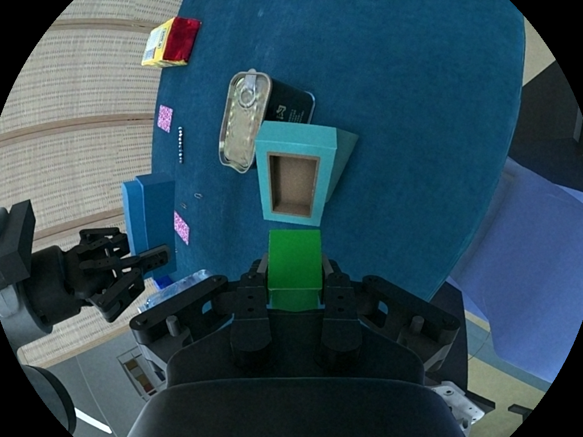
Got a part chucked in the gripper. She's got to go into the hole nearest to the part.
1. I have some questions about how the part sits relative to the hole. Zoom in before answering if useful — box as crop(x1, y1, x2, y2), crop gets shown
crop(170, 130, 440, 400)
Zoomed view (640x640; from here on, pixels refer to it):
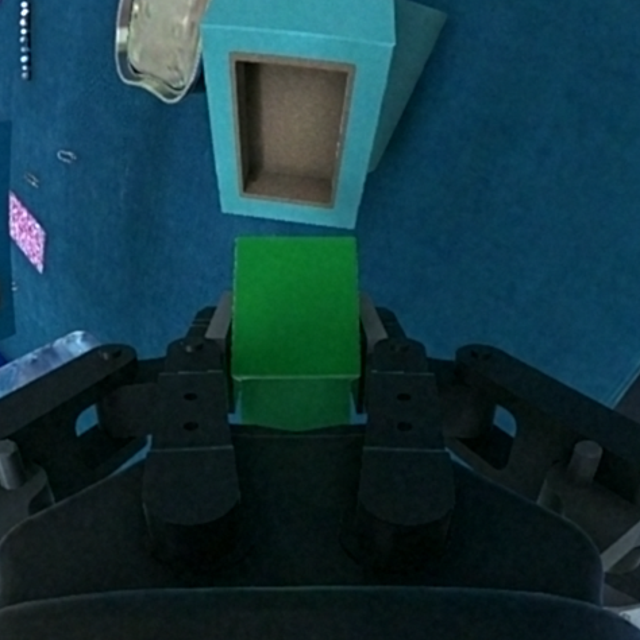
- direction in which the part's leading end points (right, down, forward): [0.01, -0.92, 0.38]
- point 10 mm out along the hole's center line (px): [284, 162]
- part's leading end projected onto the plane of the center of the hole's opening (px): [310, 166]
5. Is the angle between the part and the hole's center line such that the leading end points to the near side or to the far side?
near side
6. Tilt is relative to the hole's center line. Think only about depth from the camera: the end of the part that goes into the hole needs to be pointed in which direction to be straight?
Away from the camera
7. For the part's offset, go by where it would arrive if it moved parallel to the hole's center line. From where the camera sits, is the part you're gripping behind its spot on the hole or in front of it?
Behind
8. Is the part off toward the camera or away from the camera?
away from the camera
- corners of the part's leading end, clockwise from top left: [235, 235], [356, 236], [336, 291], [253, 291]
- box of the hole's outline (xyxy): [234, 59, 349, 203]
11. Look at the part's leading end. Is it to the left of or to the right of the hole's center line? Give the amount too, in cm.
0.93 cm right
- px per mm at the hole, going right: 2.9
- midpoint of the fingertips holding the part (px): [295, 329]
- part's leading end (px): [295, 269]
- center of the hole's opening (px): [288, 140]
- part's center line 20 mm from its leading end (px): [295, 332]
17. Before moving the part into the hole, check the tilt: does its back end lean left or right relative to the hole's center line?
right
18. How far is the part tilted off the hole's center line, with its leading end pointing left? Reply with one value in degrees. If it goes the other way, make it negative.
9
